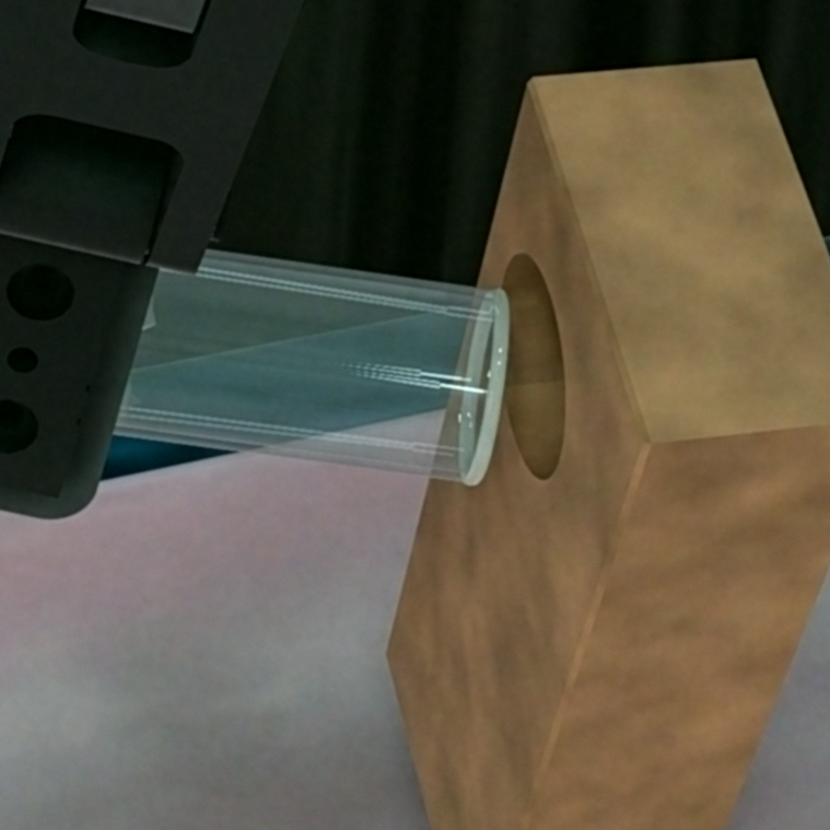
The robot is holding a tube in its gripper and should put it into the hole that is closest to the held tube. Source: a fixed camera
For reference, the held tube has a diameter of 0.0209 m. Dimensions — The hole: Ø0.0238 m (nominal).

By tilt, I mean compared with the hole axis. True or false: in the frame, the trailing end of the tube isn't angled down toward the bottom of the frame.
True

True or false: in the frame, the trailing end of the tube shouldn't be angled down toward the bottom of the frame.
False

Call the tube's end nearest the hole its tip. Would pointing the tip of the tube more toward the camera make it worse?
Yes

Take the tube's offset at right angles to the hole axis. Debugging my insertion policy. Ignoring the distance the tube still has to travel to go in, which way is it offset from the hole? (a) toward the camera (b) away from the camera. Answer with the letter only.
b

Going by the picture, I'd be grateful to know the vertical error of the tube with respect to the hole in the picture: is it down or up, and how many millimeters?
Down, 1.8 mm

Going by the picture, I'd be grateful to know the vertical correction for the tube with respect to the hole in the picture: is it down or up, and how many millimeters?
Up, 1.8 mm
